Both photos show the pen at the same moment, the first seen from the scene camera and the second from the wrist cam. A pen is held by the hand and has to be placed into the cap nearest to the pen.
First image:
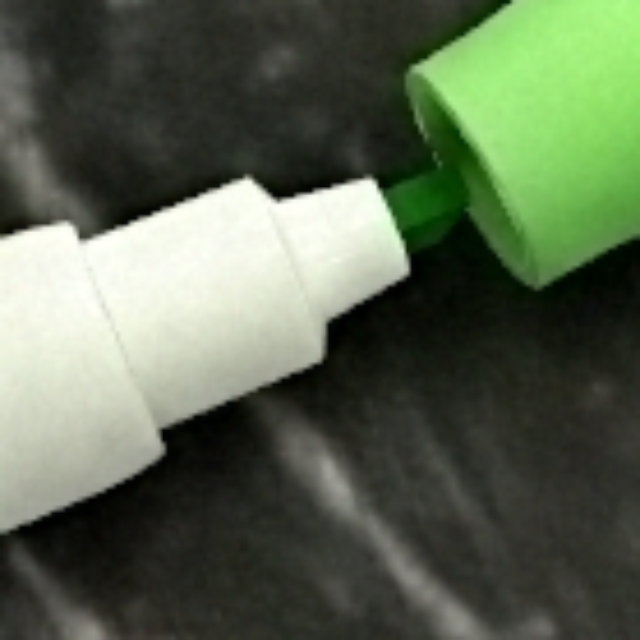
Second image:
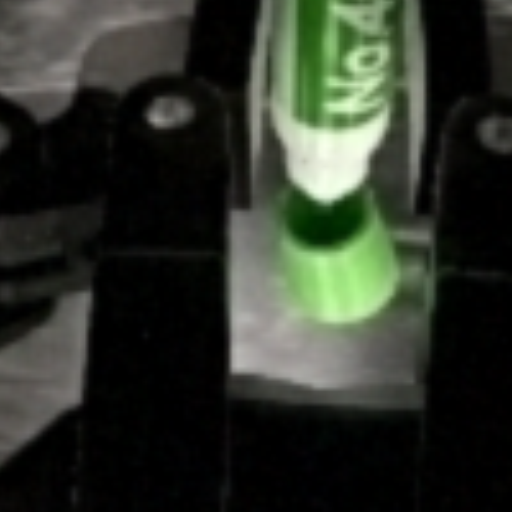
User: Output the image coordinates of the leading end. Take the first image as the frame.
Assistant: (465, 189)

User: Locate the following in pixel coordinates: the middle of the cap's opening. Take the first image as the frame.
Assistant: (470, 181)

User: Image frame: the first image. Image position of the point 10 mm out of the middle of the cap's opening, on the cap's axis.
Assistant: (331, 263)

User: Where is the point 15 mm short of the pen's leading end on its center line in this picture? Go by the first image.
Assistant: (238, 281)

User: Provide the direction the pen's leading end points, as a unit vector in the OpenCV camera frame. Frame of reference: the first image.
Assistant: [0.92, -0.38, 0.06]

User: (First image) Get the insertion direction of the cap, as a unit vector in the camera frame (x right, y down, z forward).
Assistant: [0.86, -0.50, 0.12]

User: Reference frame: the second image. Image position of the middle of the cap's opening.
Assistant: (324, 210)

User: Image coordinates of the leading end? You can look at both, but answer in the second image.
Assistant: (324, 205)

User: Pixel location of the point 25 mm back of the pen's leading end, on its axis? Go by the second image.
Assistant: (329, 120)

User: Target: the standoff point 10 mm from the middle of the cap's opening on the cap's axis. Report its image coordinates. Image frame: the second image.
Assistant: (316, 177)

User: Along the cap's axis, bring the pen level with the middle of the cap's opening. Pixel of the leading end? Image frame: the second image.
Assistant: (324, 207)

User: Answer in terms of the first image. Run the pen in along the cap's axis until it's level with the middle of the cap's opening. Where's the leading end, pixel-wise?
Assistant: (471, 185)

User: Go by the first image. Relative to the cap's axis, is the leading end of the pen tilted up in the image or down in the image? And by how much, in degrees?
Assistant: 8° down

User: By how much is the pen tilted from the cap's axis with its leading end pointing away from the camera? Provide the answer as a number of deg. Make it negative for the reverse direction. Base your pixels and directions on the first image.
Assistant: -3

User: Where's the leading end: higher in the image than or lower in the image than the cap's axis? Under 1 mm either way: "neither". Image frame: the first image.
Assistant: neither
